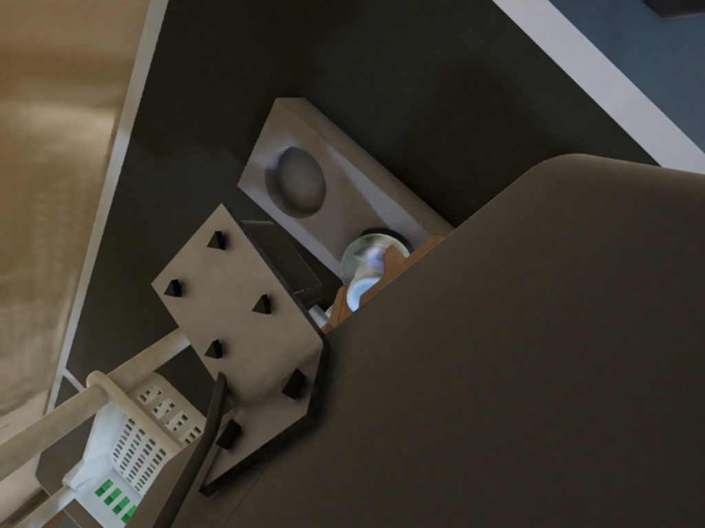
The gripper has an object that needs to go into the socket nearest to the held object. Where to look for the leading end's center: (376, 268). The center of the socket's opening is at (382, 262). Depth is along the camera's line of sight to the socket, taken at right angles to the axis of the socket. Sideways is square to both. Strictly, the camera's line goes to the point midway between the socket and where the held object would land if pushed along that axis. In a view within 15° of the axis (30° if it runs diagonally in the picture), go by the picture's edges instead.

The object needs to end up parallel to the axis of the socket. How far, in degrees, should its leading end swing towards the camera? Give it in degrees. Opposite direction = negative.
+14.0
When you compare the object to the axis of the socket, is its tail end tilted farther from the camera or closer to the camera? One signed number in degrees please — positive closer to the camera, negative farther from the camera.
+14.0
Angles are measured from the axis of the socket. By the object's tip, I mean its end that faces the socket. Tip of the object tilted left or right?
Left
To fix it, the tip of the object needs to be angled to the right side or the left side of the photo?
It needs to be angled to the right side.
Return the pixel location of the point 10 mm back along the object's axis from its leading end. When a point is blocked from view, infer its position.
(375, 276)
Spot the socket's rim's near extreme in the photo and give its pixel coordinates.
(404, 237)
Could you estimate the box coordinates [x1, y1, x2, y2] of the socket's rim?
[349, 227, 418, 294]
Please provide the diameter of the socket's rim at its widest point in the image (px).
73
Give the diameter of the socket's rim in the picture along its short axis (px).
63
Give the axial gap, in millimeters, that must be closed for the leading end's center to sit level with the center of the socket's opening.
8.3 mm
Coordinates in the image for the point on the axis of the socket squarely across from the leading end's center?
(376, 268)
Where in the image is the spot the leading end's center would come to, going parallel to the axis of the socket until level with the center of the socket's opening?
(382, 261)
